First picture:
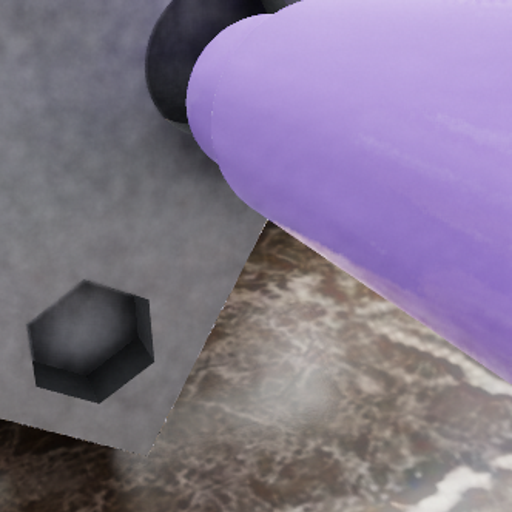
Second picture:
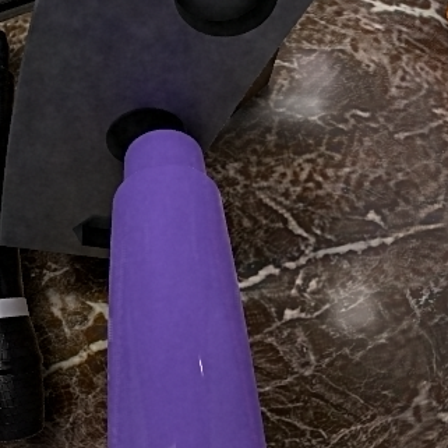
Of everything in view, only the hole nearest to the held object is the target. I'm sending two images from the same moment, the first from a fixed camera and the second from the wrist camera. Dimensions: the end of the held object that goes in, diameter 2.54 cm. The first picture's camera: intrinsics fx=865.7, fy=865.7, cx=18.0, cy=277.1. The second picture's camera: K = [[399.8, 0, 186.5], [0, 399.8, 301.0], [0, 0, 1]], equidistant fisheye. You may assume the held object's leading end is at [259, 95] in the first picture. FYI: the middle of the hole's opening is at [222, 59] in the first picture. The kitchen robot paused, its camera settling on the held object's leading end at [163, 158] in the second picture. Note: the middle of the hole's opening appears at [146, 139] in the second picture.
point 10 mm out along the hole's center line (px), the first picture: [247, 69]
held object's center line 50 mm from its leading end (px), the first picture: [444, 153]
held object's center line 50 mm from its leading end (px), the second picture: [173, 290]
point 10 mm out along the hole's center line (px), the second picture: [147, 160]
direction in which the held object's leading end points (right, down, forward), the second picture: [-0.08, -0.87, 0.49]
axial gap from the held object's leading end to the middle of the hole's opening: 4.0 mm
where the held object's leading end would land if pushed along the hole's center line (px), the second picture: [162, 150]
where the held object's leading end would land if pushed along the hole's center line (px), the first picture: [249, 90]

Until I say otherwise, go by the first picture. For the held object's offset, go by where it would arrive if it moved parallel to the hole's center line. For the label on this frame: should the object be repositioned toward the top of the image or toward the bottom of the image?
Top

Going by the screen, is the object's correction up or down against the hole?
The correction is up on the screen.

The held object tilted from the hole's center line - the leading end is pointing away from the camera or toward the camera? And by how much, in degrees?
away, 3°

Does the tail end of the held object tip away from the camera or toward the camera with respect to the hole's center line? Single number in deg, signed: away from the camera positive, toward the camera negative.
-3

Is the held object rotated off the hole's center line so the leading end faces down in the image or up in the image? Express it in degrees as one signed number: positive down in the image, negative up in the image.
3

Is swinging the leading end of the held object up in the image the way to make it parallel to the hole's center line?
yes

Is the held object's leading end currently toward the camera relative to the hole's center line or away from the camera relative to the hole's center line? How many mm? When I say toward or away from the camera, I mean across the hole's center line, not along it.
away, 6.9 mm

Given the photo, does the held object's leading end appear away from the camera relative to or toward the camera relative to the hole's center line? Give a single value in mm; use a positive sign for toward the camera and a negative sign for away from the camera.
-6.9

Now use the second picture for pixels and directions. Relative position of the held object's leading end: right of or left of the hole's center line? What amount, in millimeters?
right, 4.9 mm

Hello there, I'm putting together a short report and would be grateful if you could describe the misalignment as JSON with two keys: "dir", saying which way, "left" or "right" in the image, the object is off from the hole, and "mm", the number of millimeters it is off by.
{"dir": "right", "mm": 4.9}
